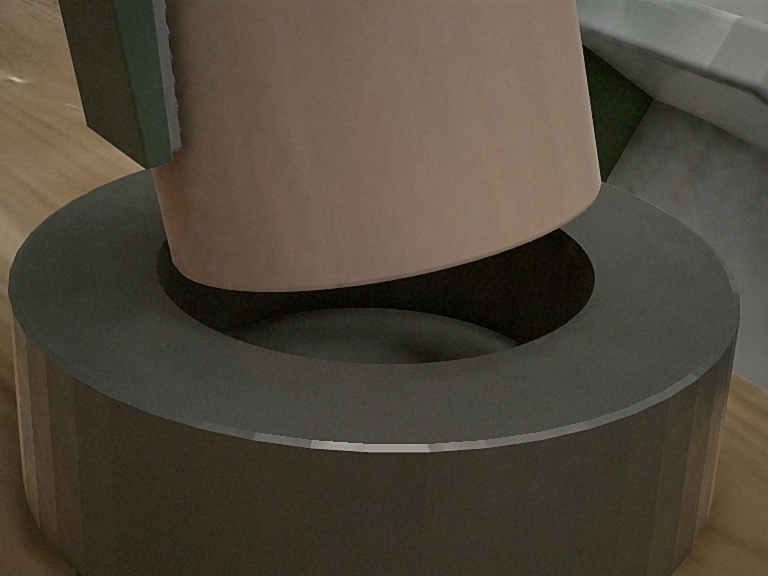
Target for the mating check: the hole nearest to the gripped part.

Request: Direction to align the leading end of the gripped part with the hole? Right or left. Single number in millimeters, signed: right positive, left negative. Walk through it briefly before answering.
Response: Lower end at [385, 217], hole at [376, 260]
Gap along the axis ≈ 10.3 mm
Pushed straight in, it lands at [384, 268]
Its miss has a component of 8.3 px right
Scale that way ≈ 5.35 px/mm
Offset = 8.3 / 5.35 = 1.6 mm
Answer: -1.6
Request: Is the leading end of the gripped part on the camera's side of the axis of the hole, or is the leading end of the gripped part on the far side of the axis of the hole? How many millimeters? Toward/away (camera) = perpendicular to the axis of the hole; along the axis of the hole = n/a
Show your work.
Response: Lower end at [385, 217], hole at [376, 260]
Gap along the axis ≈ 10.3 mm
Pushed straight in, it lands at [384, 268]
Its miss has a component of 7.5 px towards the camera
Scale that way ≈ 2.22 px/mm
Offset = 7.5 / 2.22 = 3.4 mm
Answer: Camera's side, 3.4 mm
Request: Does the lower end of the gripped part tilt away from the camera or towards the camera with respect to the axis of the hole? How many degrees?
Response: Towards, 8°
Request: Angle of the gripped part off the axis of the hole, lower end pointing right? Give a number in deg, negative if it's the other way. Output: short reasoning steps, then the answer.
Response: Lower end at [385, 217]
30 mm back along its center line: [355, 56]
If it were straight, that would be at [391, 58]
The difference has a component of 36.3 px left
At about 5.69 px/mm, that's 36.3 / 5.69 = 6.4 mm
Its rear end leans asin(6.4 / 30) = 12° that way, so its lower end points right
Answer: 12
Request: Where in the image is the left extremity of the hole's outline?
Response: [158, 252]
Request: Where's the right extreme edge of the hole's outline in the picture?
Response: [593, 268]
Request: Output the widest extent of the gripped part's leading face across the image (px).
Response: 436 px
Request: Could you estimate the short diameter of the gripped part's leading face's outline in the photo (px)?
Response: 111 px
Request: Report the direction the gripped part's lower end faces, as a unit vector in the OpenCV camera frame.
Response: [0.18, 0.94, 0.30]
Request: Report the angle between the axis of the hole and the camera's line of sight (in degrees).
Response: 66°
